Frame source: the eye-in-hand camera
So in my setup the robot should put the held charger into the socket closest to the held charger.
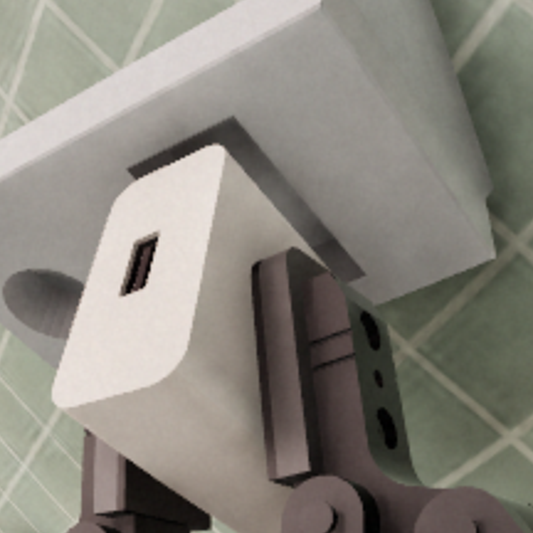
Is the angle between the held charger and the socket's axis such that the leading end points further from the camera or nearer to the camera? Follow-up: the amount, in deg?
0 degrees
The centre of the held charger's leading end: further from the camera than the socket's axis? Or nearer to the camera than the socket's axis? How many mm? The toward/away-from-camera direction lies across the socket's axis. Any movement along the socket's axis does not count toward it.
3.2 mm nearer
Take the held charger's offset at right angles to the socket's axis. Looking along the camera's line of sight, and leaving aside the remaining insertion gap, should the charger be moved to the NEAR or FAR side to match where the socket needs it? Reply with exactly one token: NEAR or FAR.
FAR
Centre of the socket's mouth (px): [251, 225]
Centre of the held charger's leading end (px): [248, 248]
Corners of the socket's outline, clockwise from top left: [125, 169], [233, 115], [367, 275], [265, 313]
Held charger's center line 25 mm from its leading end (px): [234, 351]
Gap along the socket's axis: 9.6 mm
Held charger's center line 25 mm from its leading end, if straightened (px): [235, 351]
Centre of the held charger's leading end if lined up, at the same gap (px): [246, 259]
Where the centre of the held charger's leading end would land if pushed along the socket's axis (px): [253, 214]
